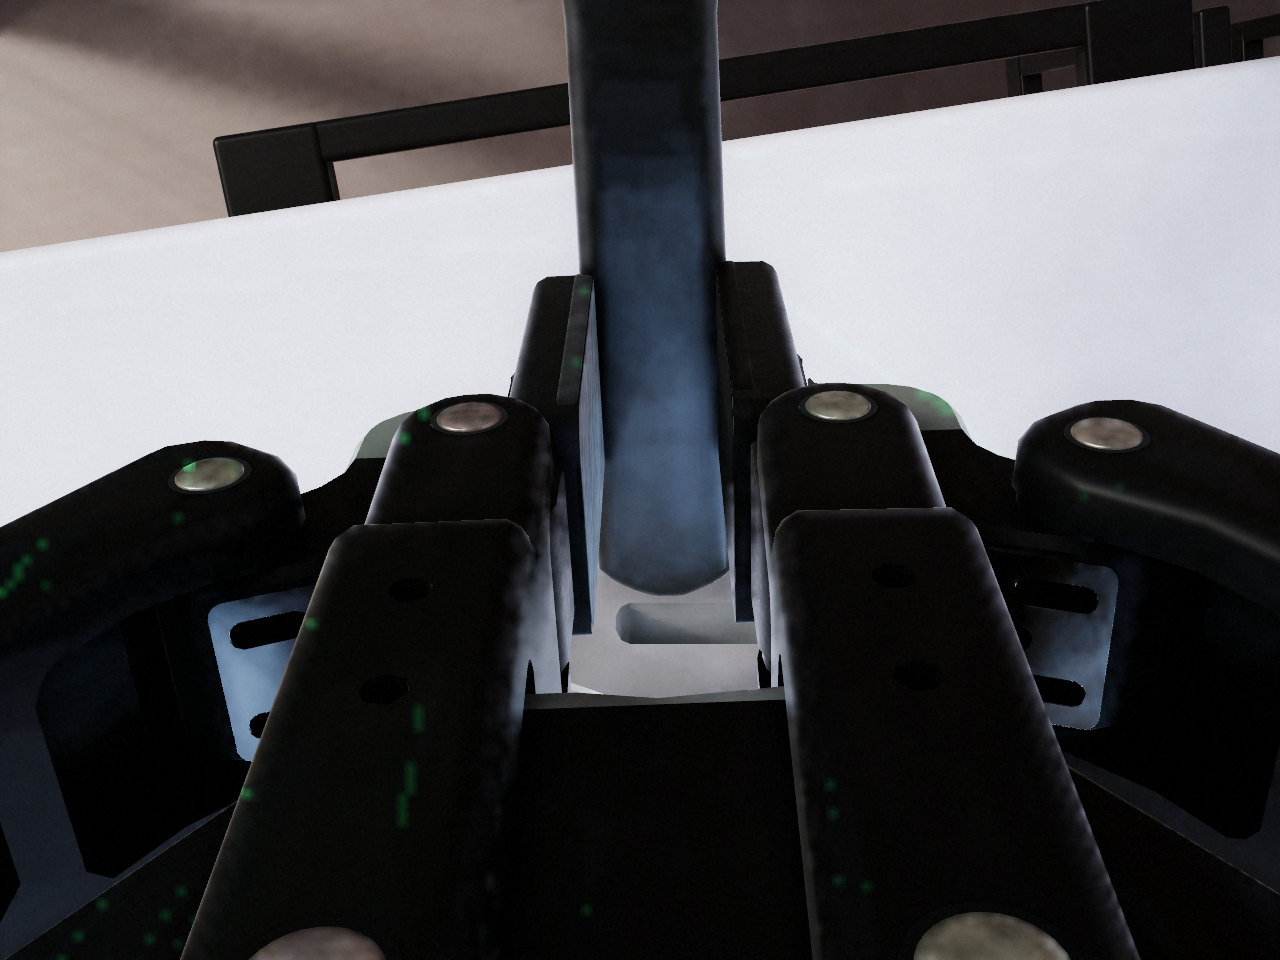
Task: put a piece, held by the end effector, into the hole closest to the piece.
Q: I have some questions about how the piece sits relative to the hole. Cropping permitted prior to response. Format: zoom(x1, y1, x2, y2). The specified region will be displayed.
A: zoom(420, 120, 1020, 720)
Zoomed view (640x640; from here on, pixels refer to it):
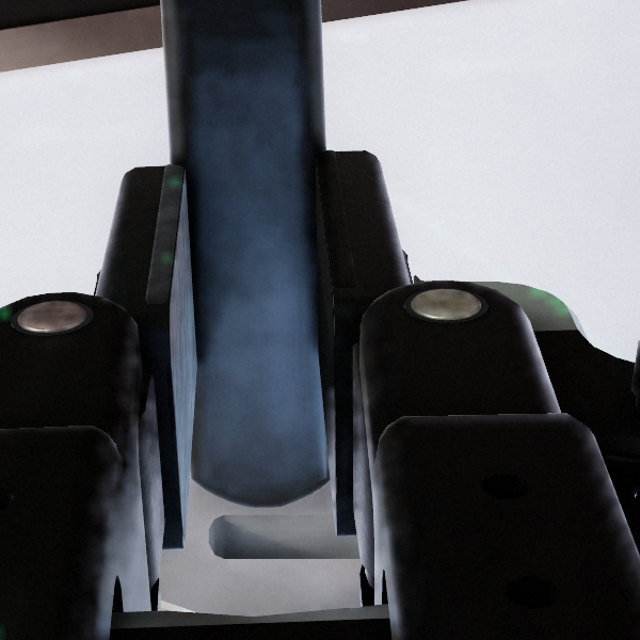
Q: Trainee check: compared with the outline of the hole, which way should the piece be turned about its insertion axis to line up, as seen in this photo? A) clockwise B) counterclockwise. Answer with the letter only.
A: B
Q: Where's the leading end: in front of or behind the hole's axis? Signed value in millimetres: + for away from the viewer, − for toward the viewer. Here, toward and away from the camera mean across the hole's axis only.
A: +0.2
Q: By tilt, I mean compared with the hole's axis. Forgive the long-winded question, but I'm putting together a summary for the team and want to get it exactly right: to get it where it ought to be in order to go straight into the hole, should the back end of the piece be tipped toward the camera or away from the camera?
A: Away
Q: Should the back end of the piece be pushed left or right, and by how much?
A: Right, 3.0°
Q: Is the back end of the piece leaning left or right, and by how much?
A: Left, 3.0°
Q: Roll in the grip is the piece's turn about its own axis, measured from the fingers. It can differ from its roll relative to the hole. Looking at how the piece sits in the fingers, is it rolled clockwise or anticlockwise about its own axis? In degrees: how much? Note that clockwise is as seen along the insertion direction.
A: clockwise, 2.1°
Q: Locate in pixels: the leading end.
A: (264, 503)
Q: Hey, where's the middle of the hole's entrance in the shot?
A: (303, 536)
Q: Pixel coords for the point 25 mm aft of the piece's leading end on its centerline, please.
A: (255, 299)
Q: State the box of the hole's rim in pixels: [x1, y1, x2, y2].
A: [208, 514, 399, 559]
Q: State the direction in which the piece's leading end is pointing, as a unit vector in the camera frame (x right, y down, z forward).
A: [0.05, 0.87, 0.48]
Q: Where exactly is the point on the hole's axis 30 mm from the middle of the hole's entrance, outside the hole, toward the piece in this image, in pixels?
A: (312, 289)
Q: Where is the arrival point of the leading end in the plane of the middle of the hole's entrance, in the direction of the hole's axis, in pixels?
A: (263, 533)
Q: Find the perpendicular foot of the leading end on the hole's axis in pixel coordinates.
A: (304, 506)
